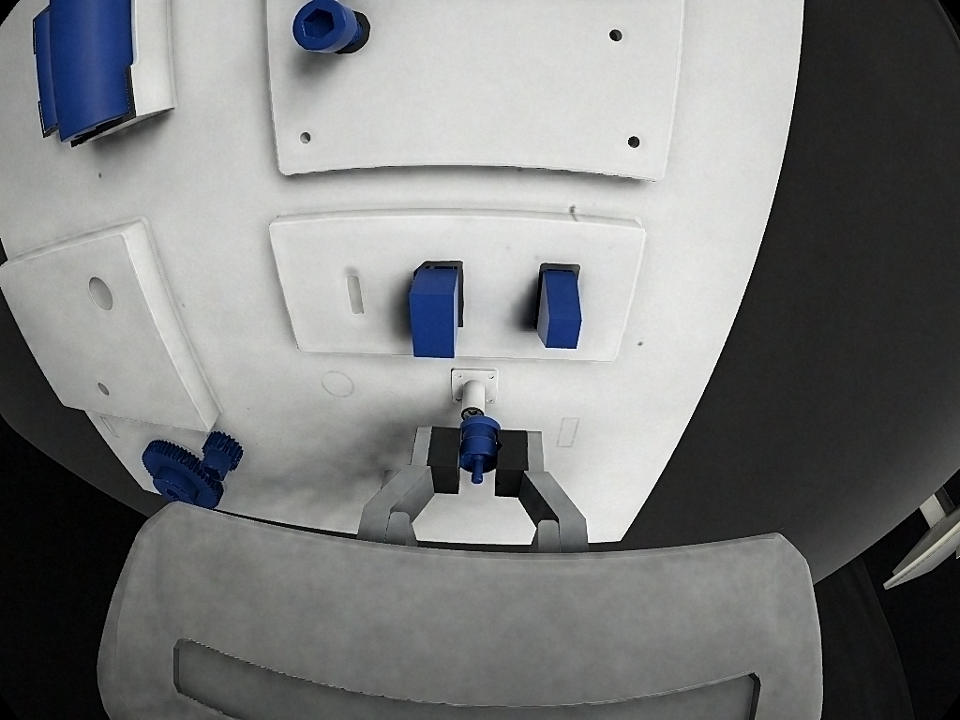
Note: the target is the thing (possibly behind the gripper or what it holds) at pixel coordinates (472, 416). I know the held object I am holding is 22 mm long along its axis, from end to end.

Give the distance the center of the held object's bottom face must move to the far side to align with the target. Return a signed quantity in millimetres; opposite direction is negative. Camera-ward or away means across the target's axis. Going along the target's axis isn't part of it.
0

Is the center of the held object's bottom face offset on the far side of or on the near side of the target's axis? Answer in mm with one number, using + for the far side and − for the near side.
0

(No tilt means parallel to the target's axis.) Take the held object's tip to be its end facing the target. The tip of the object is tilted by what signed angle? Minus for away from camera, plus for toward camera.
+3°

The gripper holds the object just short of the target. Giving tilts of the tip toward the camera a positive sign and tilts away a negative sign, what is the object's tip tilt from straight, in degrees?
+3°

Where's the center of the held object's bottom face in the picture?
(480, 428)

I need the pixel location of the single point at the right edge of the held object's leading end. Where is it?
(500, 429)

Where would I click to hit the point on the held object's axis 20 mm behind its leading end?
(477, 476)

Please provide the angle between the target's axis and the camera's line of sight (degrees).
46°

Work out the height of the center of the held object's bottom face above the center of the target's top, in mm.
6 mm

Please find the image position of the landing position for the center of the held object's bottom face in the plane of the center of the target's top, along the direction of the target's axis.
(480, 416)

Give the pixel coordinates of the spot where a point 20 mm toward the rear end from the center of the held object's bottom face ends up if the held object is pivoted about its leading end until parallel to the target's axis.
(478, 474)
